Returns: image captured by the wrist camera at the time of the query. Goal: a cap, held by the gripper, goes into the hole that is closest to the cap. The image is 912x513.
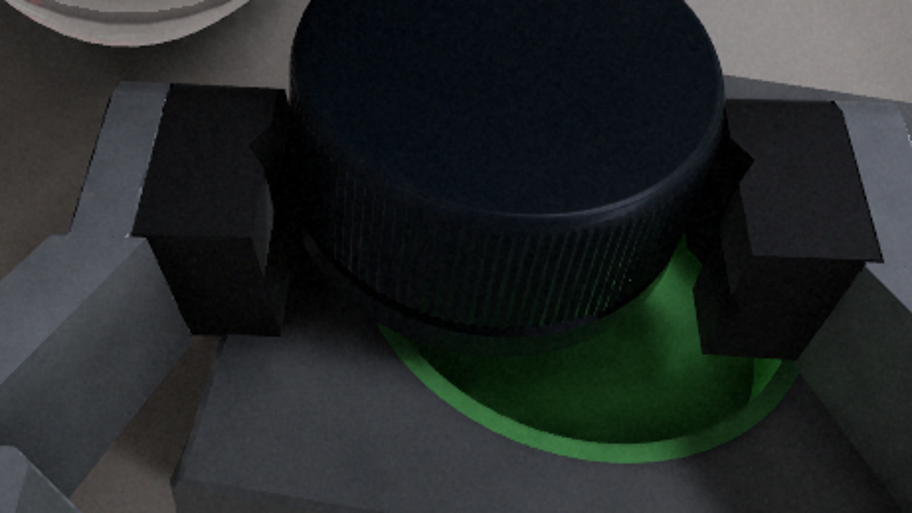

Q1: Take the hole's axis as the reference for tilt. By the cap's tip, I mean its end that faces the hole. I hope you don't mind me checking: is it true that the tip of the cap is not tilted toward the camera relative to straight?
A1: Yes
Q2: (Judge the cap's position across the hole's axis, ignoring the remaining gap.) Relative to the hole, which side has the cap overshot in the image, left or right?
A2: Left
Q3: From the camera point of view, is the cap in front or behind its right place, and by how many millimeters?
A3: Behind, 1.1 mm
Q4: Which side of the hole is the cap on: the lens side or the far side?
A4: the far side
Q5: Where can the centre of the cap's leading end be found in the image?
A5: [485, 183]
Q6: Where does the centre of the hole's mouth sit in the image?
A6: [581, 248]
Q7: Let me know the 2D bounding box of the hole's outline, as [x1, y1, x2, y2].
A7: [373, 105, 792, 442]
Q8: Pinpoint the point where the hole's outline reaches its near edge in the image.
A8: [541, 431]
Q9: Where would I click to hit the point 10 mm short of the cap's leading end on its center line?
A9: [497, 117]
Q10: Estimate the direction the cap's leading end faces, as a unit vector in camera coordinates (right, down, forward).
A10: [-0.05, 0.66, 0.75]
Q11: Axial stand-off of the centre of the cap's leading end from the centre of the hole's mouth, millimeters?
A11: 4.3 mm
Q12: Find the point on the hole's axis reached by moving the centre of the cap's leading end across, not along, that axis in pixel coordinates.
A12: [590, 222]
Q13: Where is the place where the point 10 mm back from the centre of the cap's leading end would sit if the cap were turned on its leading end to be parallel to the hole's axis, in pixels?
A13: [500, 112]
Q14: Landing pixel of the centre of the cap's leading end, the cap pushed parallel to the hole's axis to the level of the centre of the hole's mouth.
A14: [479, 211]
